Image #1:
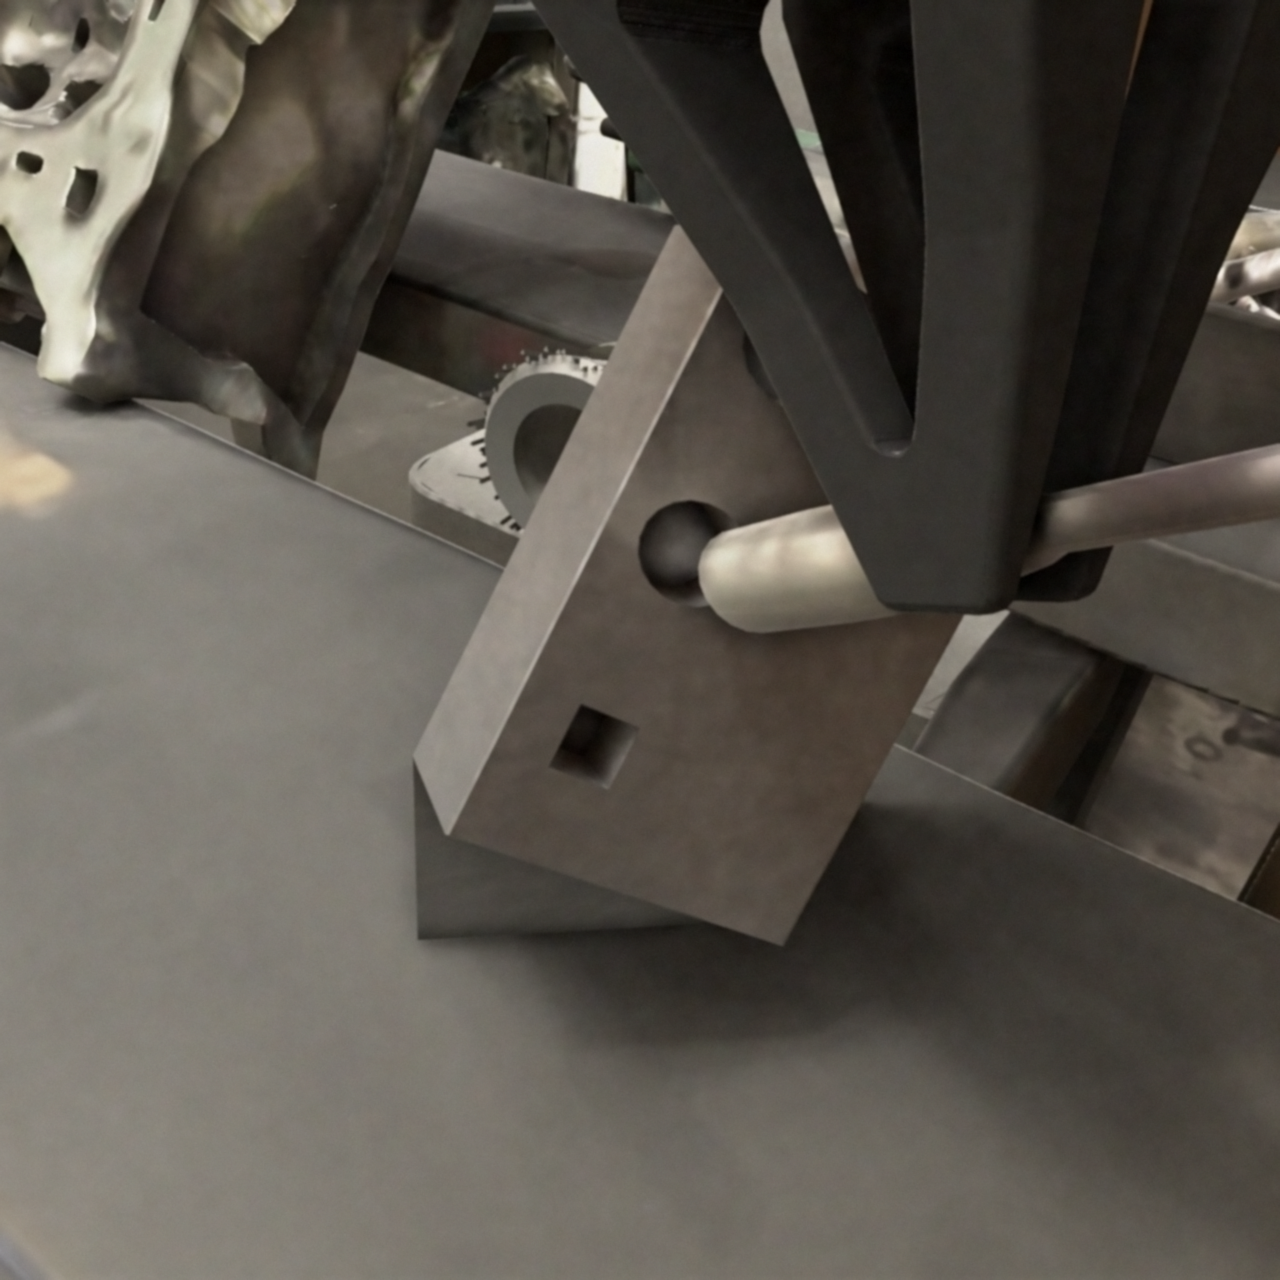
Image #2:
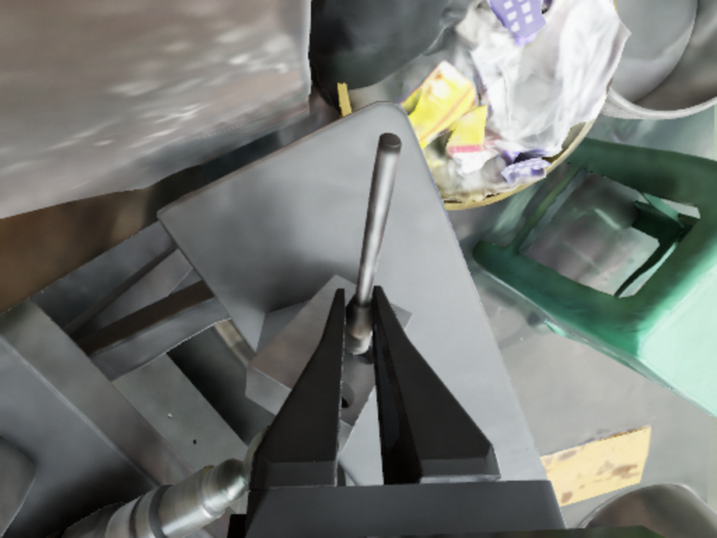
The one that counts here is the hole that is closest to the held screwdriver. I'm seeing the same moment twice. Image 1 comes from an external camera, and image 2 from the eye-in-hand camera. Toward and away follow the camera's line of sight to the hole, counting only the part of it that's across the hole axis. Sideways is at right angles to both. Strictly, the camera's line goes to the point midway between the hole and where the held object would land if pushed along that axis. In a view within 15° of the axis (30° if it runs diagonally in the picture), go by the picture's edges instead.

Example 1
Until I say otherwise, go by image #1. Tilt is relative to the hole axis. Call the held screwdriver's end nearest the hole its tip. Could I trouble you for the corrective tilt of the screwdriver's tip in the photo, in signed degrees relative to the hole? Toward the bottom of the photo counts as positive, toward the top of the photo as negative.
-21°
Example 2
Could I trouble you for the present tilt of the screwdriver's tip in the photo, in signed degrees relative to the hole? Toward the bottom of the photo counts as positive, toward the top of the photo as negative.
+21°
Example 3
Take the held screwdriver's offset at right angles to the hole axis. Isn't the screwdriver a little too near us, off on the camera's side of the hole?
No
